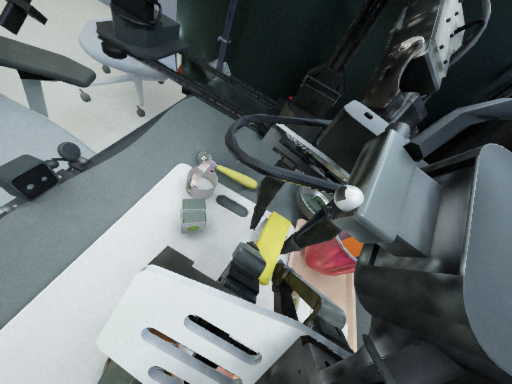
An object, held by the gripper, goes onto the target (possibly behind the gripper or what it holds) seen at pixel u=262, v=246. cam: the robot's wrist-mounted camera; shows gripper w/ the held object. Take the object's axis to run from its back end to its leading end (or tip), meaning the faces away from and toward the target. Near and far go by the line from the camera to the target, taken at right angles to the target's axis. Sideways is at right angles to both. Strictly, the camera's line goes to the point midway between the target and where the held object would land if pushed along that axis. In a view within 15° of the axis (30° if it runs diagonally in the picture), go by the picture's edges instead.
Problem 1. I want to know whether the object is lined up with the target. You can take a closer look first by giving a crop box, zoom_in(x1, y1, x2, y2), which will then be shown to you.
zoom_in(200, 180, 340, 320)
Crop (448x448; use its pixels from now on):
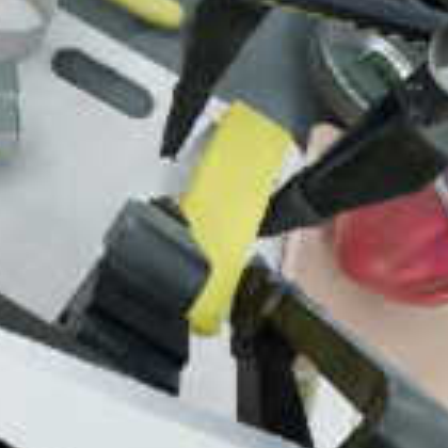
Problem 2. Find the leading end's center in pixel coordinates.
(215, 212)
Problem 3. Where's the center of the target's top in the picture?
(201, 212)
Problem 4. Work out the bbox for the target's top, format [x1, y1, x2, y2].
[98, 117, 286, 334]
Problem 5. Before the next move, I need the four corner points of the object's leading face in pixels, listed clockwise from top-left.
(223, 109), (278, 145), (203, 341), (134, 297)
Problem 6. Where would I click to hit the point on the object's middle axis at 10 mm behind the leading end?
(228, 205)
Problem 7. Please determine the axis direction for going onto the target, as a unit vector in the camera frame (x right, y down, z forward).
[-0.38, 0.55, 0.74]
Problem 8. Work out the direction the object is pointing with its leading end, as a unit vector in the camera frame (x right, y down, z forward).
[-0.40, 0.47, 0.78]
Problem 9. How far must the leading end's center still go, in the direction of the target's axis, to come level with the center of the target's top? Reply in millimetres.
10.3 mm
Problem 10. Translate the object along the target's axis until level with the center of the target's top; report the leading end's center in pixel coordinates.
(202, 222)
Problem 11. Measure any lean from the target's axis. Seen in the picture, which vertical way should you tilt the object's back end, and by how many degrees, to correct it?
Up, 4.9°
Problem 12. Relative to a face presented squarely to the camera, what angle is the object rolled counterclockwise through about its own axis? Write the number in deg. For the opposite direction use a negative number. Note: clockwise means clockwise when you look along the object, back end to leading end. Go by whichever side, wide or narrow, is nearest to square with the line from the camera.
33.3
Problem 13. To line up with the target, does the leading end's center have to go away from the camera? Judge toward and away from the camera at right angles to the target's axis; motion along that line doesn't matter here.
Yes
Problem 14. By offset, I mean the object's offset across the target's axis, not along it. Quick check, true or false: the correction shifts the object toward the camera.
False
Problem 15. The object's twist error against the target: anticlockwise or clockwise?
The twist error is anticlockwise.
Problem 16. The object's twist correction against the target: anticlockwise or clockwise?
The twist correction is clockwise.
